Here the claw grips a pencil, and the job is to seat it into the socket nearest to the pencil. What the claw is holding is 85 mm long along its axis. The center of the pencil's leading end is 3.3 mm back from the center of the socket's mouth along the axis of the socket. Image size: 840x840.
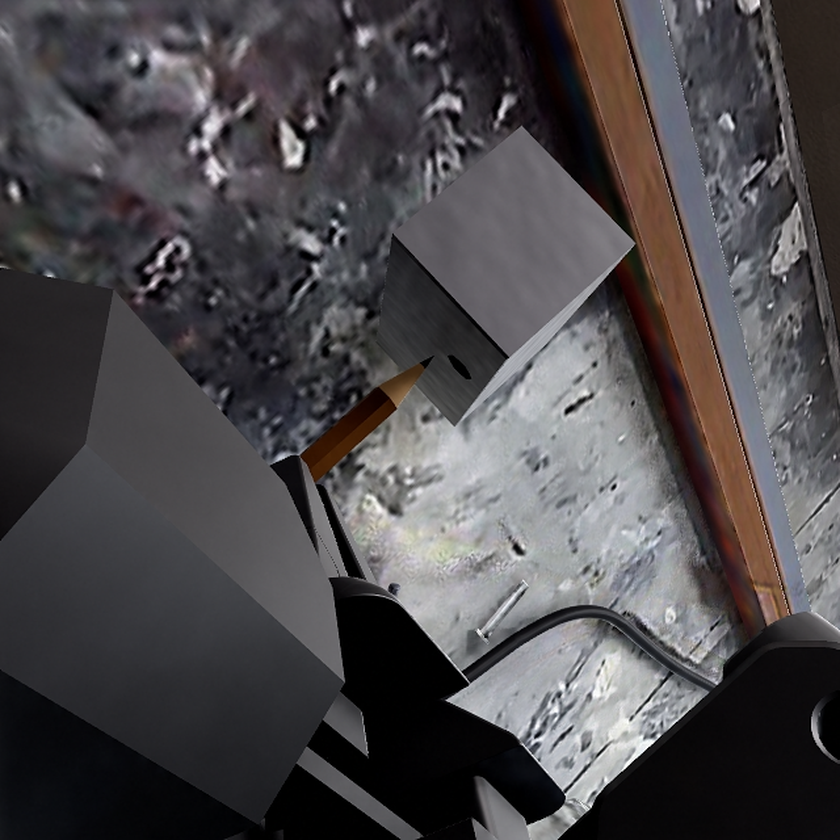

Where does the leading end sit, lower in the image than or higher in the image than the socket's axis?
Higher
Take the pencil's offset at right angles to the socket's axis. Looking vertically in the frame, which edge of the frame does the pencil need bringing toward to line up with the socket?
The bottom edge
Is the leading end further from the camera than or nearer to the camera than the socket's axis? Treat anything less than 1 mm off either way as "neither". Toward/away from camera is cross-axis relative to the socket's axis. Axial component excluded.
Nearer
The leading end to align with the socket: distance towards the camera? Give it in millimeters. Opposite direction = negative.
-2.9
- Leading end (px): (434, 355)
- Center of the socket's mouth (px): (459, 367)
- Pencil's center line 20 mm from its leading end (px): (369, 412)
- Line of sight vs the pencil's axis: 75°
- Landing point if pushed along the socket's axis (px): (445, 345)
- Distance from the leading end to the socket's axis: 6.6 mm
